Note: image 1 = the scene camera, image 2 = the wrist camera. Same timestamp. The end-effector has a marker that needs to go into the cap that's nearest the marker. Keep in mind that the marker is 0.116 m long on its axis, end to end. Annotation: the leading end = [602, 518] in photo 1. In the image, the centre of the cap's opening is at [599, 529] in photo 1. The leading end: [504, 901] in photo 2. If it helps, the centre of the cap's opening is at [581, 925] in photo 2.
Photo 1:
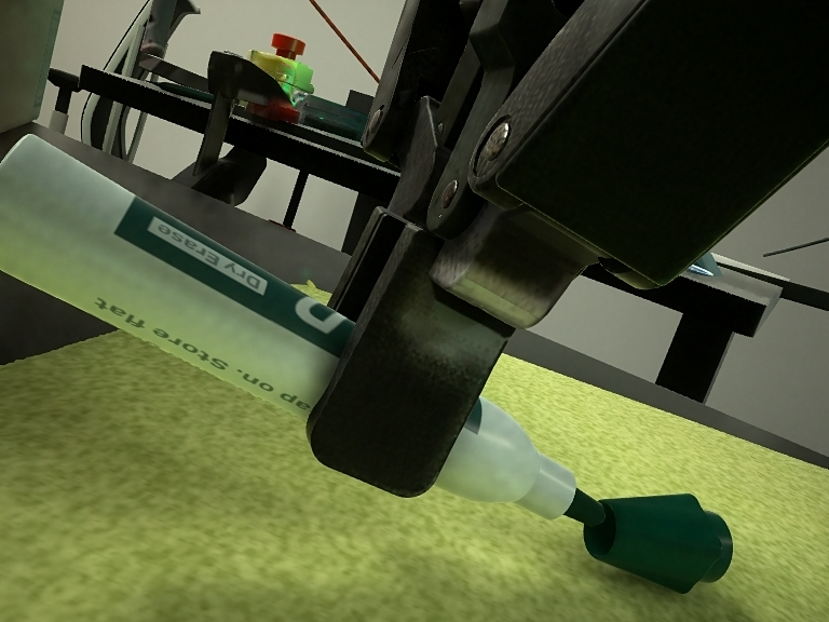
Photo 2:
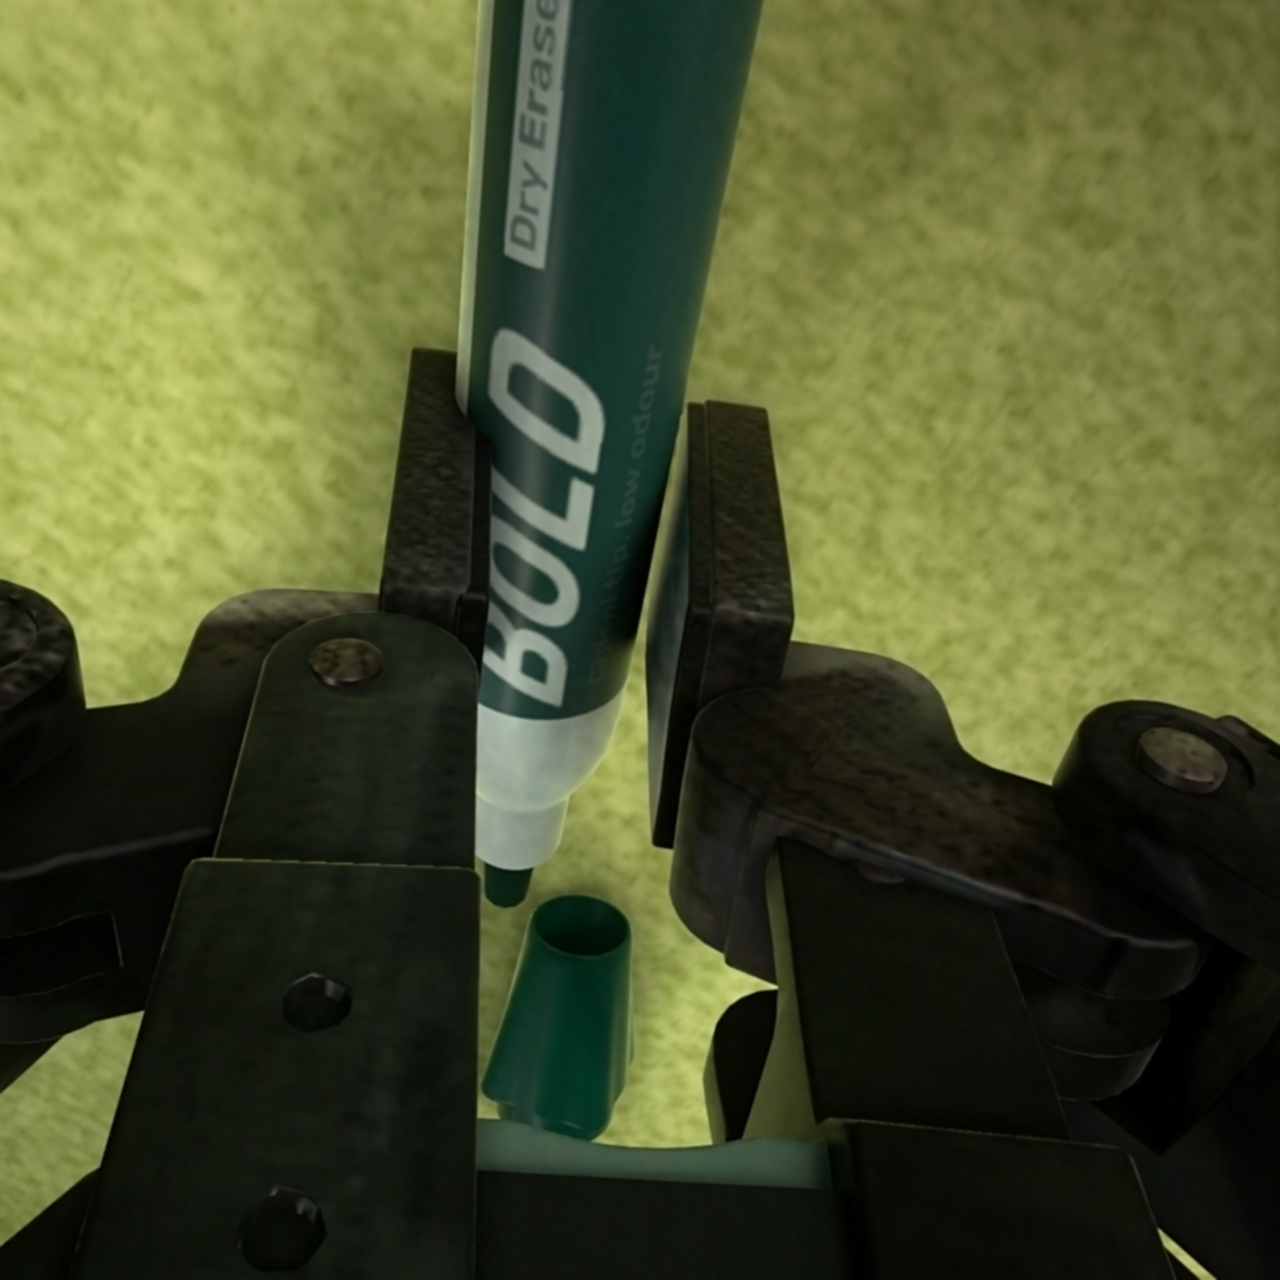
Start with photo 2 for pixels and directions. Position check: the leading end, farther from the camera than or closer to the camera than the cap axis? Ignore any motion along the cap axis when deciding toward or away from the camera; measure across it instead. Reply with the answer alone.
closer
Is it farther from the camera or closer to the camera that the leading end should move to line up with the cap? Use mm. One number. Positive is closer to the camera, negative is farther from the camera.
-7.8
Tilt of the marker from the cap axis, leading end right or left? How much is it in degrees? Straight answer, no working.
left, 1°
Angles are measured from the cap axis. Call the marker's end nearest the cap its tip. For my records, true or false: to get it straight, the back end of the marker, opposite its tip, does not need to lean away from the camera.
False
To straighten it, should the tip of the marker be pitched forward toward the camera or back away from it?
The tip should be pitched forward toward the camera.
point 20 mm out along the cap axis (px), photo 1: [515, 515]
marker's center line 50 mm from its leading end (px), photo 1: [390, 404]
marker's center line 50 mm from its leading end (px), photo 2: [550, 544]
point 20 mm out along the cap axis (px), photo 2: [602, 781]
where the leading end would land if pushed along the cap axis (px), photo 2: [497, 958]
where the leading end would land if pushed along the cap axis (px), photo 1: [636, 524]
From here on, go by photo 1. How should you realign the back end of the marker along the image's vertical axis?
Tilt it down
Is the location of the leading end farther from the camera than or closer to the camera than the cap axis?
closer
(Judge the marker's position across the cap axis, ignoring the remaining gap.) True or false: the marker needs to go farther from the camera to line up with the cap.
True
